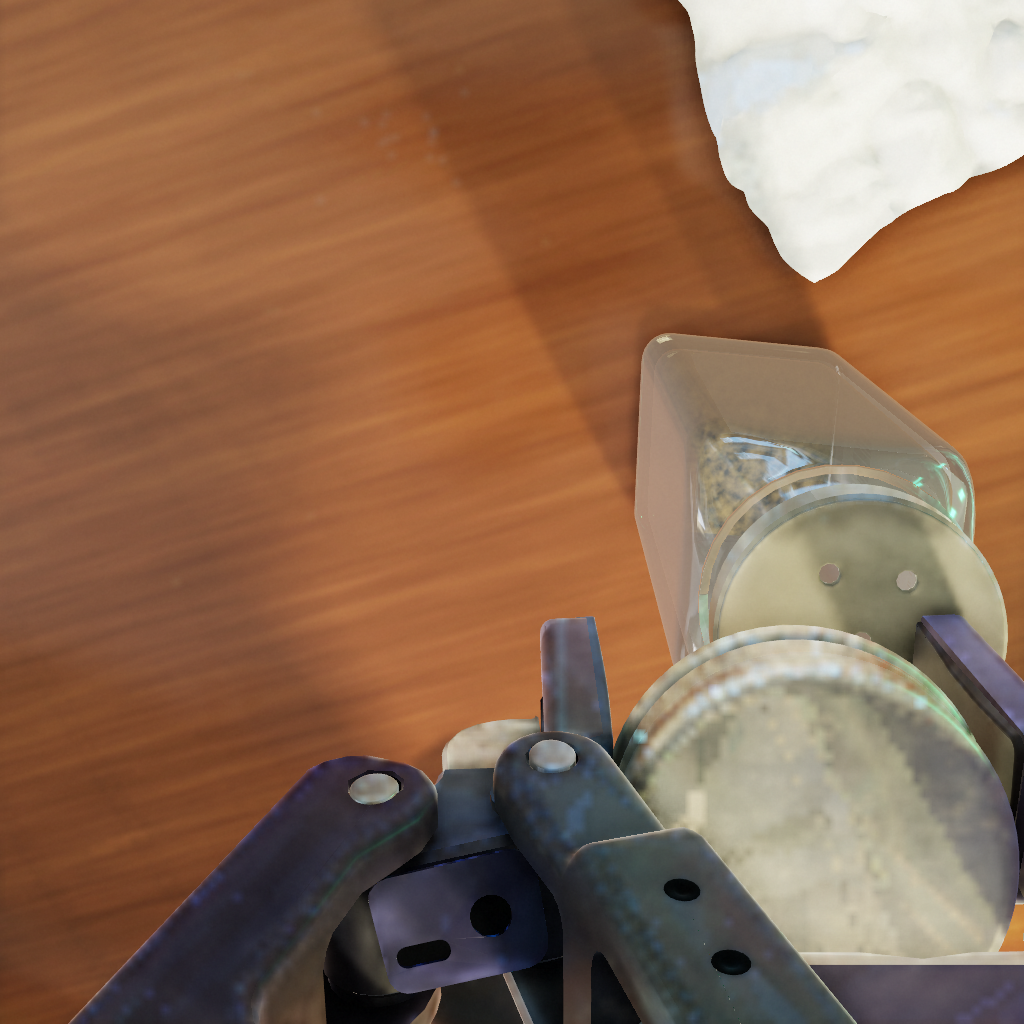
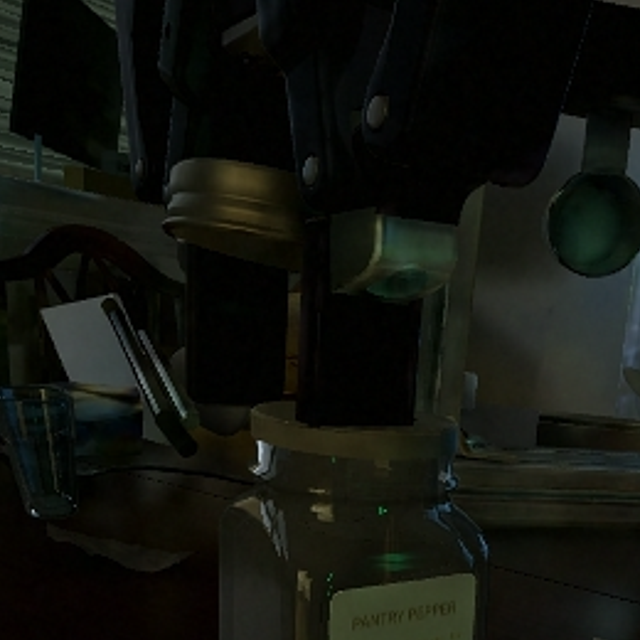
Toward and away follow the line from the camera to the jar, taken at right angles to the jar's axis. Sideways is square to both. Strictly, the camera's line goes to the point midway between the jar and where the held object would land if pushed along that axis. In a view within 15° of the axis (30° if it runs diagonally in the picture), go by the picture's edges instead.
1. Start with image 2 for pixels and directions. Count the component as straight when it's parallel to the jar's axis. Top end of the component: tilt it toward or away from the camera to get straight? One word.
toward
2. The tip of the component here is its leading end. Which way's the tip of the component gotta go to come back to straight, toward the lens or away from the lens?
Away
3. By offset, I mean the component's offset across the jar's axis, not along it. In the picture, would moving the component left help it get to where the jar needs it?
No
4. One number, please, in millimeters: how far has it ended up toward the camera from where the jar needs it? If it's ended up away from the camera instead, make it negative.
-8.0 mm
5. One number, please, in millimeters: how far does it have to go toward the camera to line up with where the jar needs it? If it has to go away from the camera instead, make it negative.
+8.0 mm
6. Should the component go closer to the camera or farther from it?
Closer
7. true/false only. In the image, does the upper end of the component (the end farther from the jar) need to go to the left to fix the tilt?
true
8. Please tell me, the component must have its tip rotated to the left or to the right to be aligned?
To the right.
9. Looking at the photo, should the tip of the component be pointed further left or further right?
It should be pointed further right.
